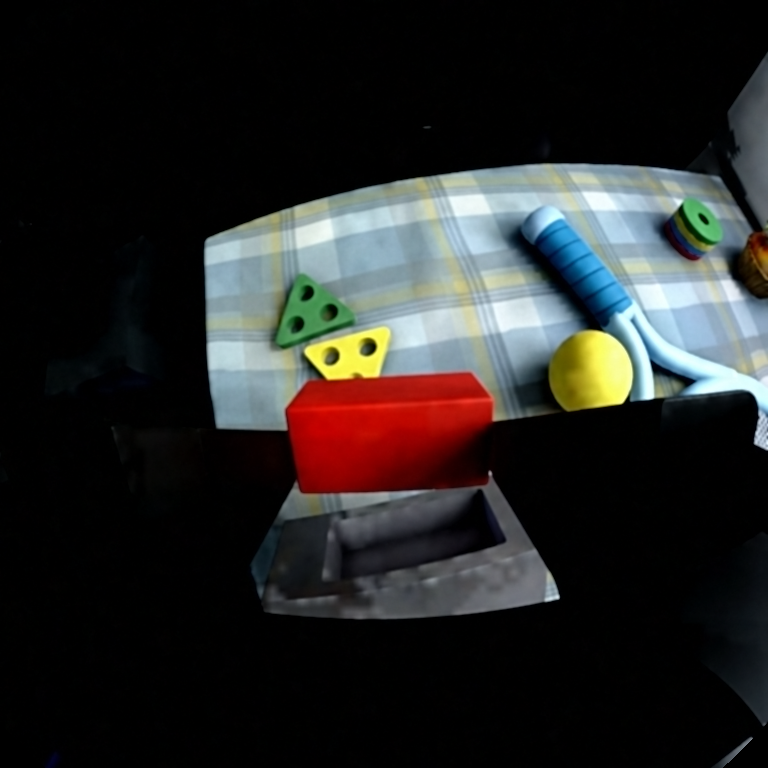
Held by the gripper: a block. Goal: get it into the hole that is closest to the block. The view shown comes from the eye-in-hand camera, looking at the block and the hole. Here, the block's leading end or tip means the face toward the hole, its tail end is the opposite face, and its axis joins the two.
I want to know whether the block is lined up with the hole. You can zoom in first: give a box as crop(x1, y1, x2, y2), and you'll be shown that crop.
crop(300, 370, 600, 670)
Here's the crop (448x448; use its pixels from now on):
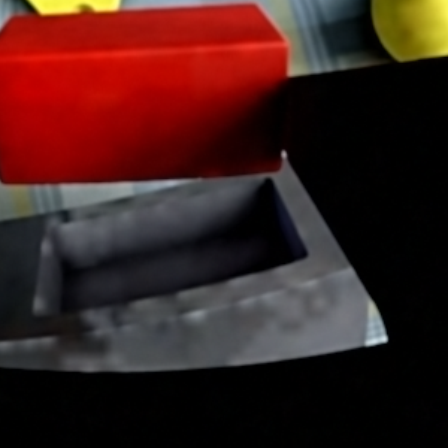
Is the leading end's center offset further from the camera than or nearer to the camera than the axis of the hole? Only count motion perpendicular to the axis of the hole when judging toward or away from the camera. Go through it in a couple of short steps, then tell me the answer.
Leading end at (139, 149), hole at (162, 245)
Gap along the axis ≈ 26.8 mm
Pushed straight in, it lands at (163, 234)
Its miss has a component of 10.2 px further from the camera
Scale that way ≈ 2.58 px/mm
Offset = 10.2 / 2.58 = 4.0 mm
Answer: further
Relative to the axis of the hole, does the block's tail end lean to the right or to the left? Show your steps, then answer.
Leading end at (139, 149)
20 mm back along its center line: (134, 68)
If it were straight, that would be at (117, 71)
The difference has a component of 16.9 px to the right
At about 4.72 px/mm, that's 16.9 / 4.72 = 3.6 mm
Its tail end leans asin(3.6 / 20) = 10° that way, so its leading end points to the left
Answer: right
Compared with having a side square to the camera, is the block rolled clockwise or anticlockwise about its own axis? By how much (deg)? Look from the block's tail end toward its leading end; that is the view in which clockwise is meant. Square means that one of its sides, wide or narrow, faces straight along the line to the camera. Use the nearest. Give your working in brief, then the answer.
Across its leading end, its midline runs from (12, 152) to (267, 140)
Square to the camera, that would run from (11, 154) to (267, 138)
So it's rolled about 1° clockwise
Answer: clockwise, 1°
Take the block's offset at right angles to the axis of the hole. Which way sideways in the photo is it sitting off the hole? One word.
right
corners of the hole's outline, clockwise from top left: (44, 227), (271, 176), (310, 257), (32, 317)
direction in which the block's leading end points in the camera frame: [0.06, 0.95, 0.29]
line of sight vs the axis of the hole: 48°
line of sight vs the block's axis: 59°
